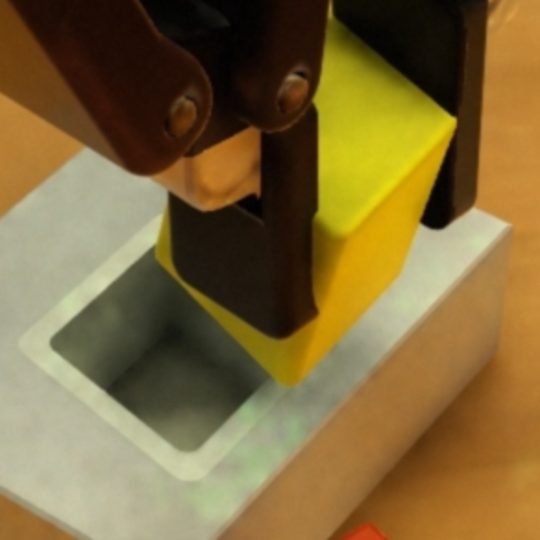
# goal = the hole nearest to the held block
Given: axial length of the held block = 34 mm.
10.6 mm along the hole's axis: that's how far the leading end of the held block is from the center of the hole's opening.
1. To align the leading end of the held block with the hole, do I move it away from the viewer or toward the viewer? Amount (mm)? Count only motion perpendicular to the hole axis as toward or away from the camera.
4 mm toward
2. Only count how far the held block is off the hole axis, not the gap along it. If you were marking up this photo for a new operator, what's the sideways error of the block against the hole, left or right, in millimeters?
Right, 14 mm
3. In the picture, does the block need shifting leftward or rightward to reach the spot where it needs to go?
It needs shifting leftward.
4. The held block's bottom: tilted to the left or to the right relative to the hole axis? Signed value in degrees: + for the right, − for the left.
-9
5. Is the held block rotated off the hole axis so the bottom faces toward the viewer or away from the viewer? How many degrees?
9° away
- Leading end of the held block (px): [277, 267]
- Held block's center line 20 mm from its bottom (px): [304, 177]
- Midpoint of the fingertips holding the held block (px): [326, 246]
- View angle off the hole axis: 45°
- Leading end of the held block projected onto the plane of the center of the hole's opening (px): [274, 321]
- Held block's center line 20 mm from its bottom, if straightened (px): [281, 159]
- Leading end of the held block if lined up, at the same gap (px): [179, 285]
